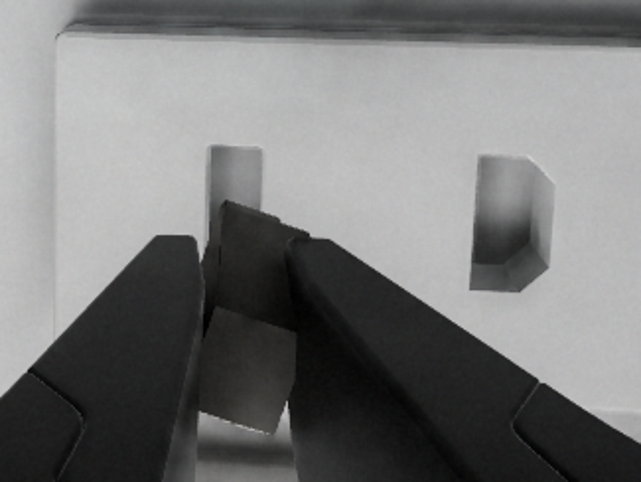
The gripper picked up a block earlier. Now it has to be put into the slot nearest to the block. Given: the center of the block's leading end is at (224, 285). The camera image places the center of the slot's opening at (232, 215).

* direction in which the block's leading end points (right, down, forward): [0.00, -0.14, 0.99]
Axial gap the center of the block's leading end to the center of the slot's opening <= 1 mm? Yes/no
no
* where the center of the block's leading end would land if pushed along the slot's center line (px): (233, 216)
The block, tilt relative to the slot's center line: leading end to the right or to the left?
left
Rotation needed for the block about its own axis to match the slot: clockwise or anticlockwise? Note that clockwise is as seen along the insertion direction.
anticlockwise
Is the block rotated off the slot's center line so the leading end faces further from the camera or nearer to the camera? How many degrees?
2° further
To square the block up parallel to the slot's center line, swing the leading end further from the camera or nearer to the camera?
nearer
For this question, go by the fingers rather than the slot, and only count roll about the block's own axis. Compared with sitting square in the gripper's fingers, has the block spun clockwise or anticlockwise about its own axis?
clockwise
